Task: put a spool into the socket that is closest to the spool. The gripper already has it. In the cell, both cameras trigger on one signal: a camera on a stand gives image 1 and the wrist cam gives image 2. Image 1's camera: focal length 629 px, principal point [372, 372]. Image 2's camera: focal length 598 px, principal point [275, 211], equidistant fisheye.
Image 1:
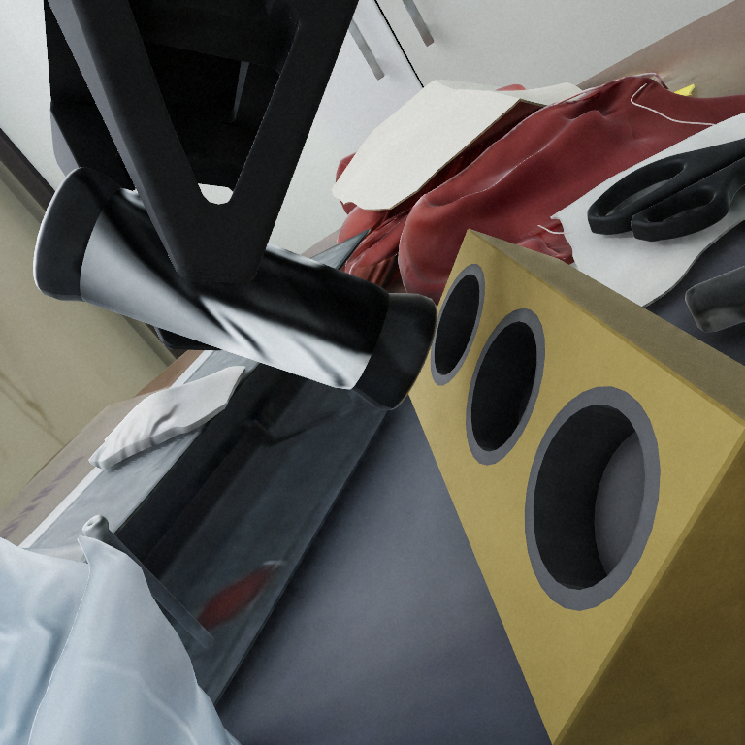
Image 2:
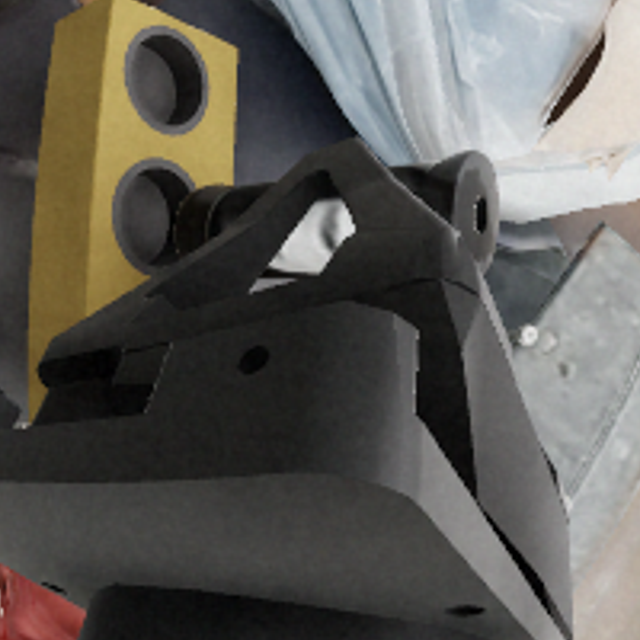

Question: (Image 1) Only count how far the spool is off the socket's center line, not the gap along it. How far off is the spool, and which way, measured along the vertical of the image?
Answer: 1.3 mm toward the top

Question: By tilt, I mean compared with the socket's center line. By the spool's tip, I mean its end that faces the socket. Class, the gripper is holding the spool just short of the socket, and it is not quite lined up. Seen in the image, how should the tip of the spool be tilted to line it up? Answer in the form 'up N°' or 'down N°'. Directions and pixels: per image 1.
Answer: up 4°

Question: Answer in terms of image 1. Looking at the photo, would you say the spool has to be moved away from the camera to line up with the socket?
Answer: No

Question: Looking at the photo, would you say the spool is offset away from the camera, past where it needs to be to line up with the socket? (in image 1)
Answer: Yes
